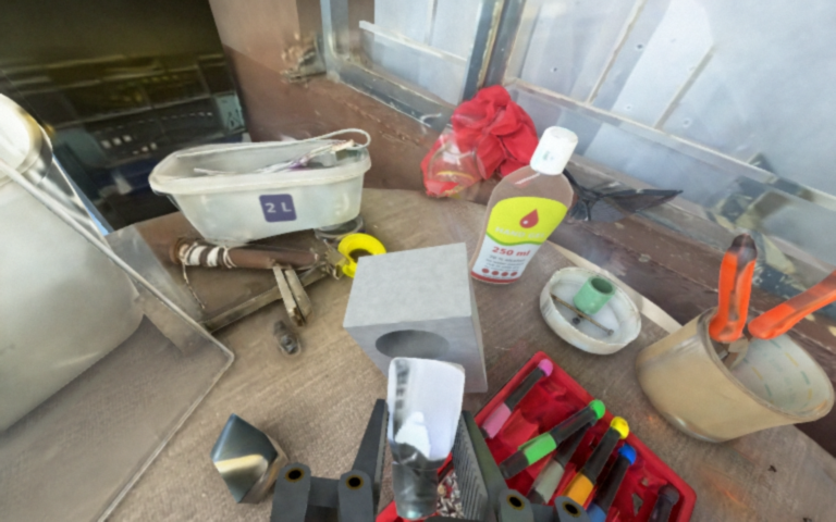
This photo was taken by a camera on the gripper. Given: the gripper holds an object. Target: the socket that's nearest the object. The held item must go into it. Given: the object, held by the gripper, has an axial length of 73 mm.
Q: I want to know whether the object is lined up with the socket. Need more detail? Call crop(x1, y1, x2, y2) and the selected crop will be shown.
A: crop(220, 170, 560, 510)
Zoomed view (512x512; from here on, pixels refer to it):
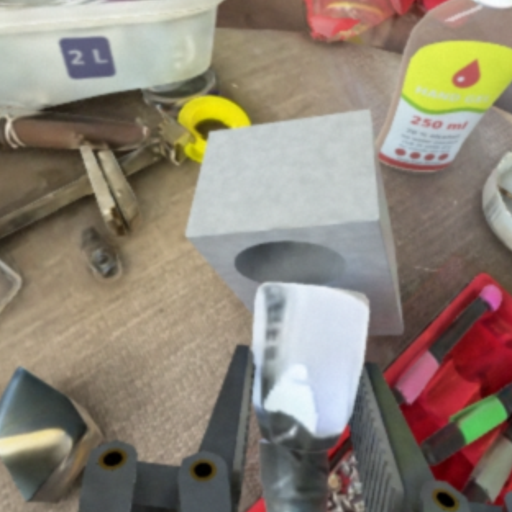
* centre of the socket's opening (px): (290, 266)
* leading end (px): (313, 288)
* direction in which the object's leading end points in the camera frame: [0.11, -0.92, 0.38]
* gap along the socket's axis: 7.7 mm
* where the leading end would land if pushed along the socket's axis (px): (313, 270)
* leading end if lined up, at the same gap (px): (289, 285)
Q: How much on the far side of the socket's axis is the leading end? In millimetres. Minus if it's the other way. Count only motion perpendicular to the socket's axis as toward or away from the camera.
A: 2.6
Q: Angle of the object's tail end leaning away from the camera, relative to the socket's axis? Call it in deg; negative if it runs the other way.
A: 19
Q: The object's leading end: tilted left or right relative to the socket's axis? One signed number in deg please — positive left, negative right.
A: -4
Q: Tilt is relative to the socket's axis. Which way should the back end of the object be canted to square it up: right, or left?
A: It should be canted right.
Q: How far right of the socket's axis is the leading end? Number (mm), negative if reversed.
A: 9.3
